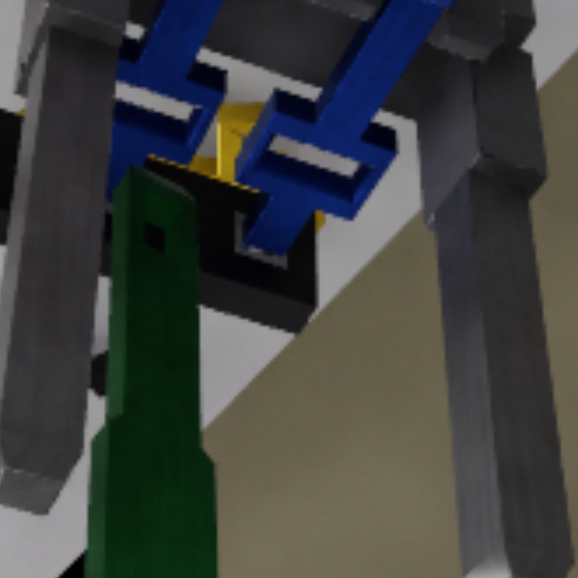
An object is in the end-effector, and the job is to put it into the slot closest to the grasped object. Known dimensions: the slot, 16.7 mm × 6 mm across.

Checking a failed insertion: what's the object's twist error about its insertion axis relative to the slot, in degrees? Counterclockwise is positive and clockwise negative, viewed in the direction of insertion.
-9.9°
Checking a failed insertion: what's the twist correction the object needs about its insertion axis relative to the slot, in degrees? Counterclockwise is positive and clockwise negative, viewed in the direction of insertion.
9.9°
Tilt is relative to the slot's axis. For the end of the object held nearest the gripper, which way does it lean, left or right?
right
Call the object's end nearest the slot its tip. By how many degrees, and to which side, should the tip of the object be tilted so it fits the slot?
2.0° to the right
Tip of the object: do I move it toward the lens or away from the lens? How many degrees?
Toward the lens, 5.8°
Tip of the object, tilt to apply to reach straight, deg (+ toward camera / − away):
5.8°
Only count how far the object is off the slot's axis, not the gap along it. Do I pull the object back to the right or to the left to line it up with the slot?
left
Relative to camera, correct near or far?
Far
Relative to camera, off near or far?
Near
